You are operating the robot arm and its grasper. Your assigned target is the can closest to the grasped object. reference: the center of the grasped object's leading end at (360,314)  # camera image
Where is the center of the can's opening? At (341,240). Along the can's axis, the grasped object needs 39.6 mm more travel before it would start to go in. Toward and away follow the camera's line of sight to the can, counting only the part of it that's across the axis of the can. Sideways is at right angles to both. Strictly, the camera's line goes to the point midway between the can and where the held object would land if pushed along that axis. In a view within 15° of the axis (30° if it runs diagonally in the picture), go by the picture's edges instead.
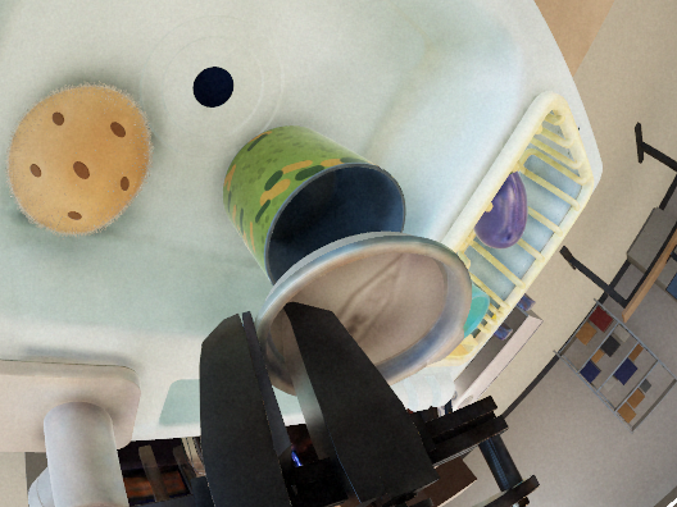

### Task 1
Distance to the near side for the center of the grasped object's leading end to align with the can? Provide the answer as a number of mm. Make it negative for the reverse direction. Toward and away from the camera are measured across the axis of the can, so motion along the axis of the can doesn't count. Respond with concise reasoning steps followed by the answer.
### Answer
Leading end at (360,314), can at (341,240)
Gap along the axis ≈ 39.6 mm
Pushed straight in, it lands at (301,245)
Its miss has a component of 23.3 px to the near side
Scale that way ≈ 1.95 px/mm
Offset = 23.3 / 1.95 = 11.9 mm
=> -11.9

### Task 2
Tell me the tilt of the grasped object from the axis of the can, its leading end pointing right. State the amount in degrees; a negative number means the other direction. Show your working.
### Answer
Leading end at (360,314)
10 mm back along its center line: (372,340)
If it were straight, that would be at (380,336)
The difference has a component of 7.8 px left
At about 3.61 px/mm, that's 7.8 / 3.61 = 2.2 mm
Its tail end leans asin(2.2 / 10) = 13° that way, so its leading end points right
=> 13
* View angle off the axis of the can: 45°
